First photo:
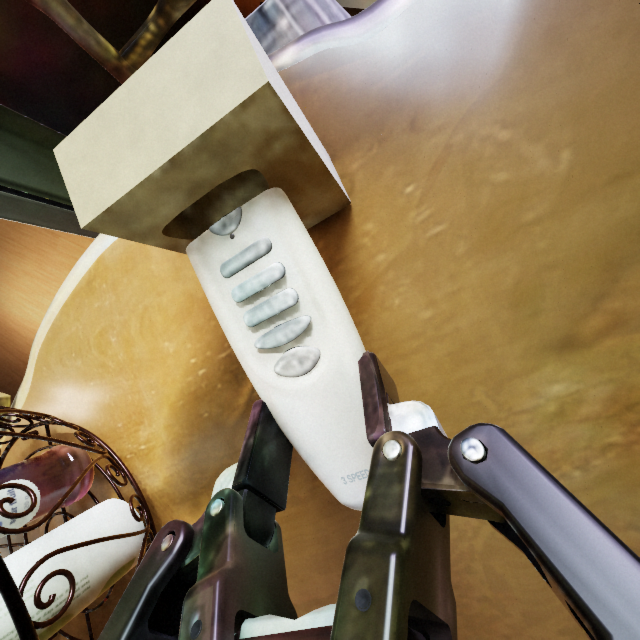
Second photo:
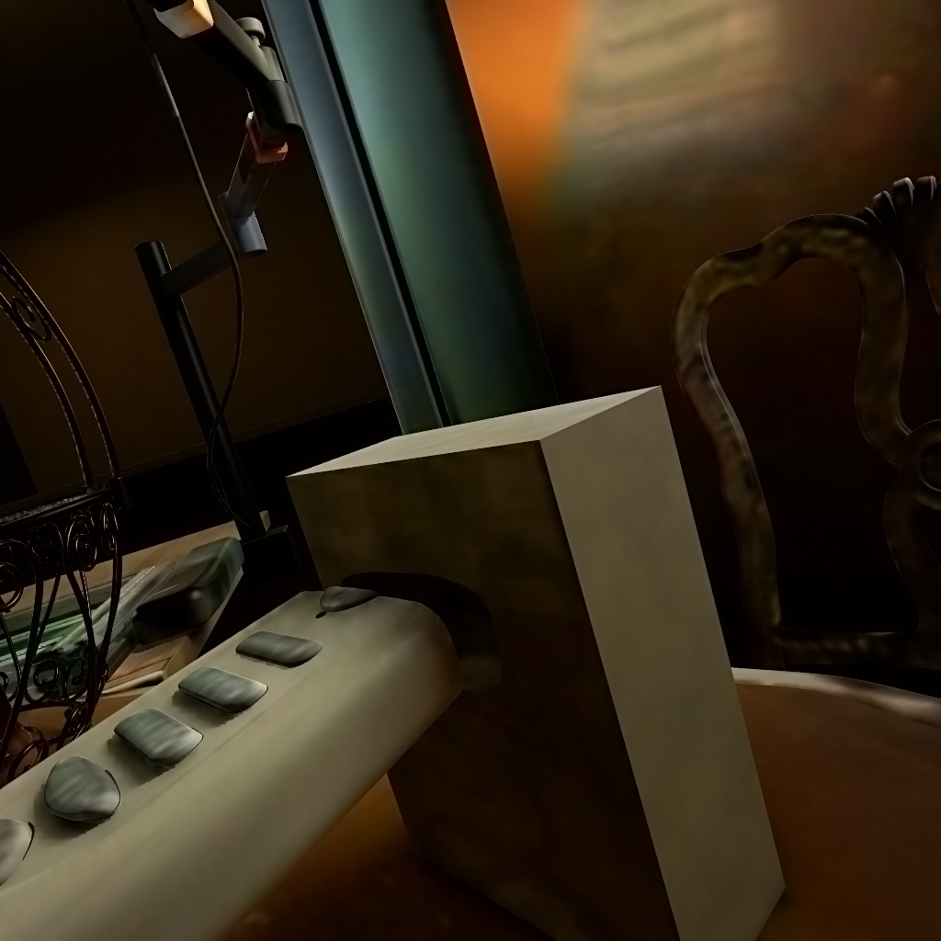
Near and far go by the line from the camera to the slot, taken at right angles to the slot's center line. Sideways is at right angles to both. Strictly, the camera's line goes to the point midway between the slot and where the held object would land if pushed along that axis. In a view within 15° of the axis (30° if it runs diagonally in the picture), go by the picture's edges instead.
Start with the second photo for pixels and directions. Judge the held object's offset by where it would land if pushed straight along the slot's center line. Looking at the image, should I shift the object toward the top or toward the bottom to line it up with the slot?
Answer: Shift it toward the bottom of the image.
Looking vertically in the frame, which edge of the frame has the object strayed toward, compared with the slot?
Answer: The top edge
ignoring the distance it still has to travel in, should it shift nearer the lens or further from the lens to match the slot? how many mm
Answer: further from the lens, 11 mm
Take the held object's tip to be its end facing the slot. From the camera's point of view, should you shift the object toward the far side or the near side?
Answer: The far side
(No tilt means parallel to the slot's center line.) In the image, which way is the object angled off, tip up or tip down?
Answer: Tip up
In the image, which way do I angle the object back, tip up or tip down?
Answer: Tip down
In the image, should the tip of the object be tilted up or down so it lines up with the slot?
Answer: down
